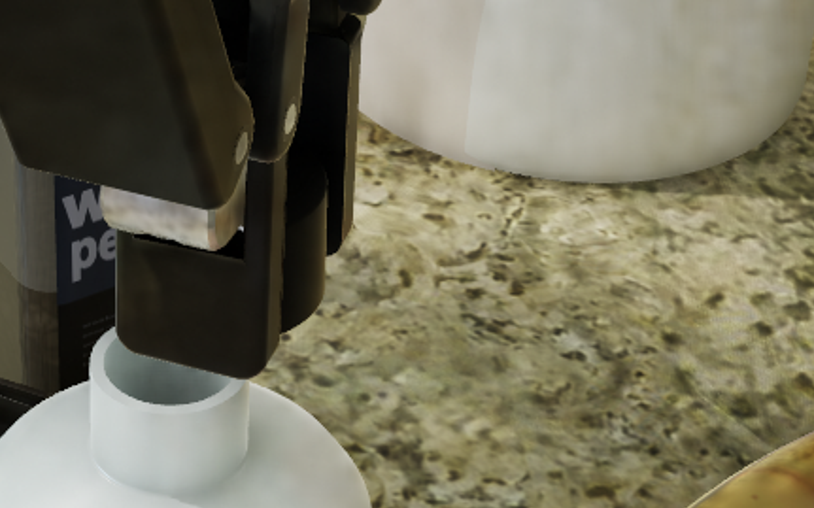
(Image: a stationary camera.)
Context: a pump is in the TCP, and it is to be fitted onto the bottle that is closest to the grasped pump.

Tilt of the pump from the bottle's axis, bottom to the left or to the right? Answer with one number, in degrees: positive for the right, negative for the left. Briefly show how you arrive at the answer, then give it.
Bottom at (228, 287)
30 mm back along its center line: (230, 110)
If it were straight, that would be at (232, 112)
The difference has a component of 2.2 px to the left
At about 7.3 px/mm, that's 2.2 / 7.3 = 0.3 mm
Its upper end leans asin(0.3 / 30) = 1° that way, so its bottom points to the right
=> 1
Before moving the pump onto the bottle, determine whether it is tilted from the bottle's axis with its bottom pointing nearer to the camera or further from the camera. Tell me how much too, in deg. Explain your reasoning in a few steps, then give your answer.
If it were straight, the pump would be seen about 53° from end-on
It's seen about 54° from end-on
Its upper end leans 54 - 53 = 1° further from the camera, so its bottom points nearer to the camera
=> 1° nearer
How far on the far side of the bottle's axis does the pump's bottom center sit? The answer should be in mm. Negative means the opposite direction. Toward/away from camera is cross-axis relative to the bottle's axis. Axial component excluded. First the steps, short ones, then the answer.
Bottom at (228, 287), bottle at (170, 361)
Gap along the axis ≈ 19.1 mm
Pushed straight on, it lands at (226, 389)
Its miss has a component of 27.7 px nearer to the camera
Scale that way ≈ 4.25 px/mm
Offset = 27.7 / 4.25 = 6.5 mm
=> -6.5
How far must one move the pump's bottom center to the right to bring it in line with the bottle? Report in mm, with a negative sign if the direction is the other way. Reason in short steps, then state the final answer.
Bottom at (228, 287), bottle at (170, 361)
Gap along the axis ≈ 19.1 mm
Pushed straight on, it lands at (226, 389)
Its miss has a component of 56.9 px to the right
Scale that way ≈ 6.73 px/mm
Offset = 56.9 / 6.73 = 8.5 mm
=> -8.5
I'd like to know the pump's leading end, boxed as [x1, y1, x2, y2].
[132, 231, 324, 345]
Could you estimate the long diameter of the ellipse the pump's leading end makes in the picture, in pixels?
192
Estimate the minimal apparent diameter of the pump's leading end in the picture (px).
114
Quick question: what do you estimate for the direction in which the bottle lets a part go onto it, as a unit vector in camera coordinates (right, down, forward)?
[-0.03, 0.81, 0.58]
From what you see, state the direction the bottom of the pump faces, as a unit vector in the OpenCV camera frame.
[-0.02, 0.82, 0.57]
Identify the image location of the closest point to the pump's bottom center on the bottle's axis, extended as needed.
(170, 259)
